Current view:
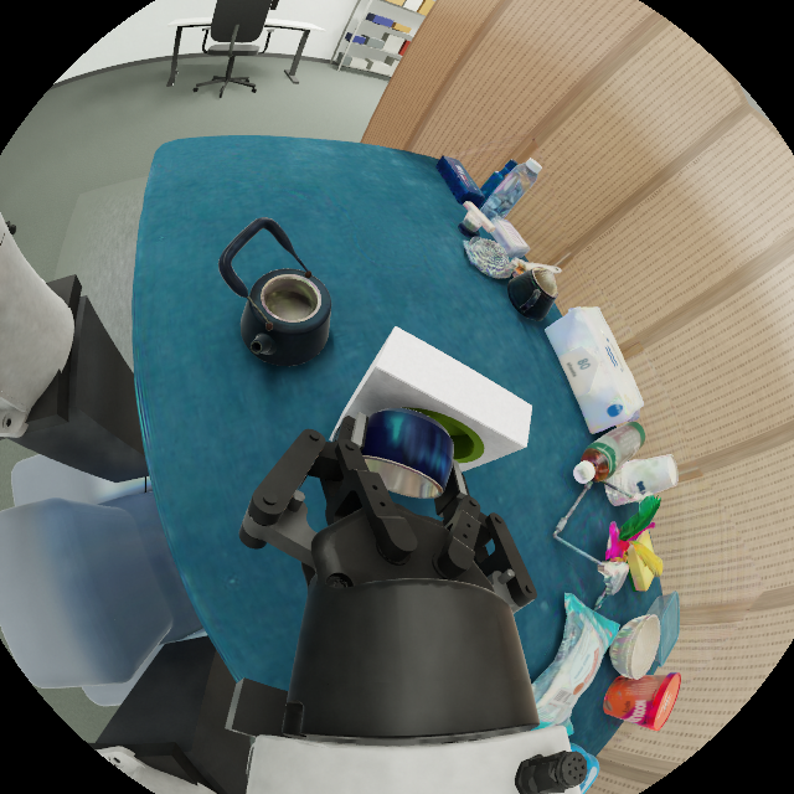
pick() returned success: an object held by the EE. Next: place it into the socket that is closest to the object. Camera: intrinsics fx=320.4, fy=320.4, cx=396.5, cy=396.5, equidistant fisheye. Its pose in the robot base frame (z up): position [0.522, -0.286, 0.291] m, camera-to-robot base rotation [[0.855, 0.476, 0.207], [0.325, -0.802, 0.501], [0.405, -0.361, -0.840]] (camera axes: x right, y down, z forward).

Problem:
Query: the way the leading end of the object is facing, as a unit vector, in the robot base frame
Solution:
[-0.01, 1.00, 0.00]

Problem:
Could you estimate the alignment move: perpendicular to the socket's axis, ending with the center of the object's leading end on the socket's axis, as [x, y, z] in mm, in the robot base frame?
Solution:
[20.7, 0.0, -14.9]

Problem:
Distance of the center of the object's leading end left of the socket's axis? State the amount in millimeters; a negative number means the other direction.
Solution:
+14

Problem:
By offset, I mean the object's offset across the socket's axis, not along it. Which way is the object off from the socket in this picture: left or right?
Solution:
left

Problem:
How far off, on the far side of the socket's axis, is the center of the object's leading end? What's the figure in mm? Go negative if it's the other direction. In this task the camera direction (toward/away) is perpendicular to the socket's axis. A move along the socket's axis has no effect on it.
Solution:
-21

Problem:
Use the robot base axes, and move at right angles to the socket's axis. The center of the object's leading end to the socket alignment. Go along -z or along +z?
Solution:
-z

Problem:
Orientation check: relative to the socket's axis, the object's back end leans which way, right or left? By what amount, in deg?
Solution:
0°

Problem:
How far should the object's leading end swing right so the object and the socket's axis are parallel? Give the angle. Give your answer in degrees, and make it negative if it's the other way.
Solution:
0
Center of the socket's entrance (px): [430, 438]
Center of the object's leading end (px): [412, 428]
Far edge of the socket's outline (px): [424, 454]
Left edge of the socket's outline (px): [388, 424]
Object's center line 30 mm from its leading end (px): [397, 470]
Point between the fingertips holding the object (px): [402, 449]
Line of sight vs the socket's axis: 65°
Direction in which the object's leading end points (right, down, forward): [0.32, -0.81, 0.50]

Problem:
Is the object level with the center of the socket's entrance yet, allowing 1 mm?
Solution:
No
